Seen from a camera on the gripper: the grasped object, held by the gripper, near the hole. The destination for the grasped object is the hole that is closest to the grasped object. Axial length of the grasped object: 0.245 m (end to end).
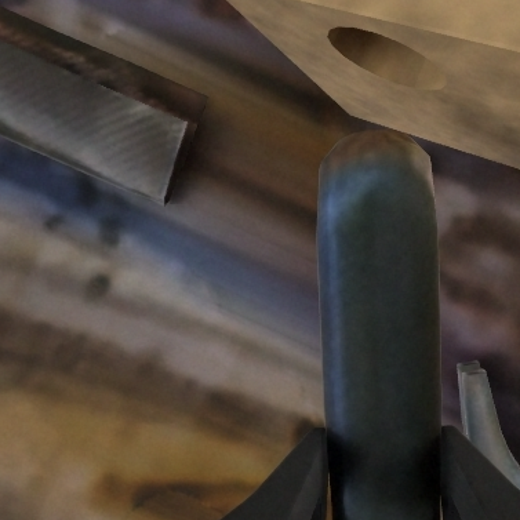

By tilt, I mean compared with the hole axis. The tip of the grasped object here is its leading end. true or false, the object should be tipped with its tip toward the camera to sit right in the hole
true
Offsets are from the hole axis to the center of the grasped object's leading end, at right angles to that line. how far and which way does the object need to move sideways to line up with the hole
4.5 mm left
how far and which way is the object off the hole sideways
4.5 mm right
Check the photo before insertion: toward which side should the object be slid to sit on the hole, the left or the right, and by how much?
The left, 4.5 mm
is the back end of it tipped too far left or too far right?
right
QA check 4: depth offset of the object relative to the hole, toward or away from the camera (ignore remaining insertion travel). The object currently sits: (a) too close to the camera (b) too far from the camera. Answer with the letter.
b
